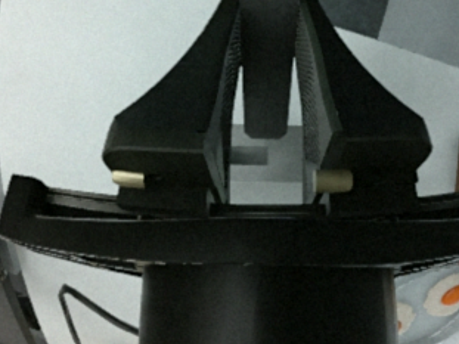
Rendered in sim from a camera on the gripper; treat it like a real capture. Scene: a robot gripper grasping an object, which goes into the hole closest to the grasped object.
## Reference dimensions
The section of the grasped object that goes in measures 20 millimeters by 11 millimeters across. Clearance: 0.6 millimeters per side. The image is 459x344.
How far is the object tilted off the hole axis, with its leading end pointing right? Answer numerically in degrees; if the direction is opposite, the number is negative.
1.0
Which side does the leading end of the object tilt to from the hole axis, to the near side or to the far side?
Near side
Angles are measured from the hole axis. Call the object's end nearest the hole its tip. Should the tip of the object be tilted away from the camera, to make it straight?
Yes
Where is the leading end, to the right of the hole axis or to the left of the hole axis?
Right
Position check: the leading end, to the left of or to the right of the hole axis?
Right
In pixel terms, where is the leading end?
(265, 135)
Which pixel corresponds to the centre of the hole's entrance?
(248, 155)
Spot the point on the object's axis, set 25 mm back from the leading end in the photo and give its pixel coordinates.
(266, 98)
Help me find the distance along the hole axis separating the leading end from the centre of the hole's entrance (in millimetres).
15
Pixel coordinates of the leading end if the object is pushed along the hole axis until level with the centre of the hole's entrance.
(264, 153)
